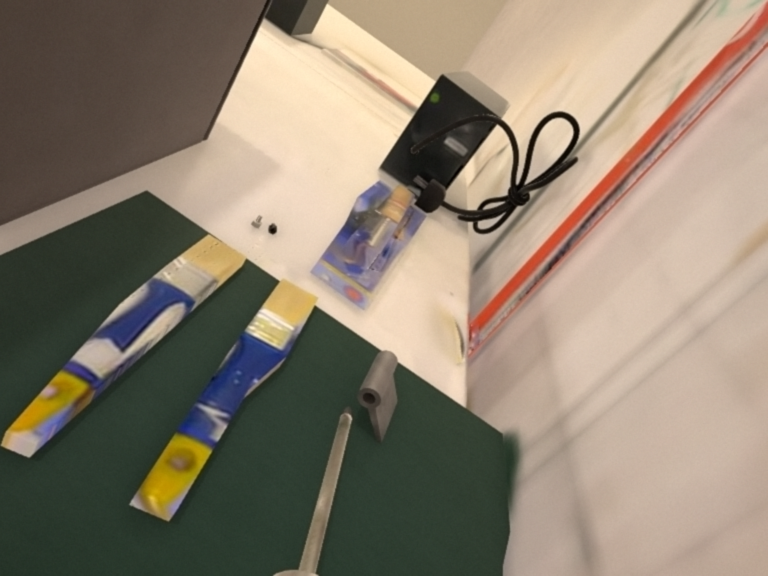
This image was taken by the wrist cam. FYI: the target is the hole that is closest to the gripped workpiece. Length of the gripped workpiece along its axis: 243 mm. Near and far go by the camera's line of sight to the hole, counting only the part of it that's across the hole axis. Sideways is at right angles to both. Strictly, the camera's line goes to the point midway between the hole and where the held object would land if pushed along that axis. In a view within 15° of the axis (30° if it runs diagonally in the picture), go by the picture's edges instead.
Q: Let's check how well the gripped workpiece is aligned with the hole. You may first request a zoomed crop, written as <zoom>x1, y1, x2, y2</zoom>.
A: <zoom>300, 340, 400, 440</zoom>
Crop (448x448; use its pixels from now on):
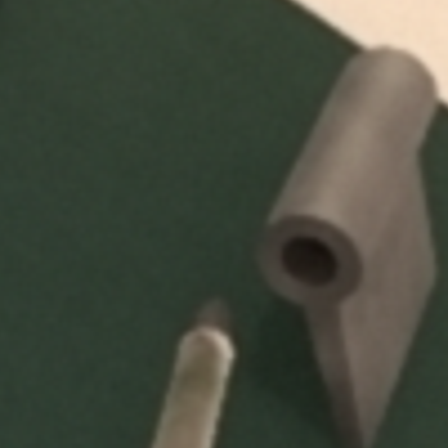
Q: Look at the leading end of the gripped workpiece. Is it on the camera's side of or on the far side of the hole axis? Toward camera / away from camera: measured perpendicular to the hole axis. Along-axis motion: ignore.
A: Camera's side
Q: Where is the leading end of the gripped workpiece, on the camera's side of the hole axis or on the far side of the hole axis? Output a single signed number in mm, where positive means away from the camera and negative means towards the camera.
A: -1.6
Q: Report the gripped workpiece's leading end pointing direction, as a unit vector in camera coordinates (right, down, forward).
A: [0.06, -0.33, 0.94]
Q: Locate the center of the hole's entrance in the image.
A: [309, 261]
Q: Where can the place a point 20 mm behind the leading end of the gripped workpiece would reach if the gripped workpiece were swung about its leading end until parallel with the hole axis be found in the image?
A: [165, 407]
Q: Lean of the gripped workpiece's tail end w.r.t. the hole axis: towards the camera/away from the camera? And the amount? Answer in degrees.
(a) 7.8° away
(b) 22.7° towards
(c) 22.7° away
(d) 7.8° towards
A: d
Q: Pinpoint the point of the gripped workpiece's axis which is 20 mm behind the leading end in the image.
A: [195, 399]
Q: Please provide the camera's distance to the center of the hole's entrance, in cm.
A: 31.3 cm
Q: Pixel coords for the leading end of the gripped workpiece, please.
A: [217, 304]
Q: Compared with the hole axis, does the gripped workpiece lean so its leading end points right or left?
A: Left
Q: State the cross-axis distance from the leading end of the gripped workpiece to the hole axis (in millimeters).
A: 8.0 mm
